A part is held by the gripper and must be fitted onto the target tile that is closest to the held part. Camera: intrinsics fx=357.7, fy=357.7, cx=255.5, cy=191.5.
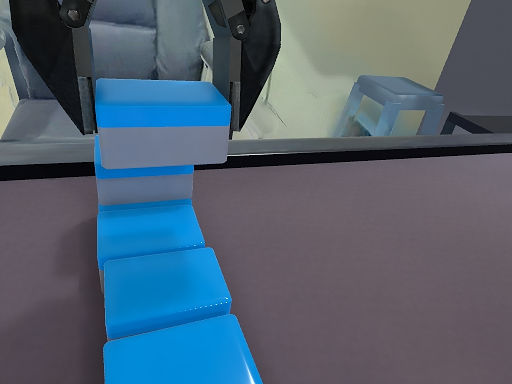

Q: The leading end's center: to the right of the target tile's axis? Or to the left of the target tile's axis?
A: Right
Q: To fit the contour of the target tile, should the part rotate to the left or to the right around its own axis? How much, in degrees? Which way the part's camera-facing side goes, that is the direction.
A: 0°
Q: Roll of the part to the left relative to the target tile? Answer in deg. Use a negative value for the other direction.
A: 0
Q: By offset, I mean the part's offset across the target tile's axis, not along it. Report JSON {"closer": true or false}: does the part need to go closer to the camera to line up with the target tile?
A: {"closer": false}
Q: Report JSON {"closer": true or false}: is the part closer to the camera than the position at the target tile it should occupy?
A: {"closer": true}
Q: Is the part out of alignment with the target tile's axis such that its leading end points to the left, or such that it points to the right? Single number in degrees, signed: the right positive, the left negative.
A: 1
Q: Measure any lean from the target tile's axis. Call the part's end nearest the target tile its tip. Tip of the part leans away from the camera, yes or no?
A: No
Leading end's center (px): (162, 149)
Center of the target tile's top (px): (150, 226)
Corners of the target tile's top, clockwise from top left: (97, 210), (192, 202), (206, 243), (96, 256)
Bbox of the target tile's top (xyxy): [96, 202, 206, 256]
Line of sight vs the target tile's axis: 51°
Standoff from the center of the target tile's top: 46.2 mm
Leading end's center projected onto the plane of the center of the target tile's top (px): (162, 228)
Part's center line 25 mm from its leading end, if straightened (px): (163, 95)
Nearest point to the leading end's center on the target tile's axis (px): (148, 146)
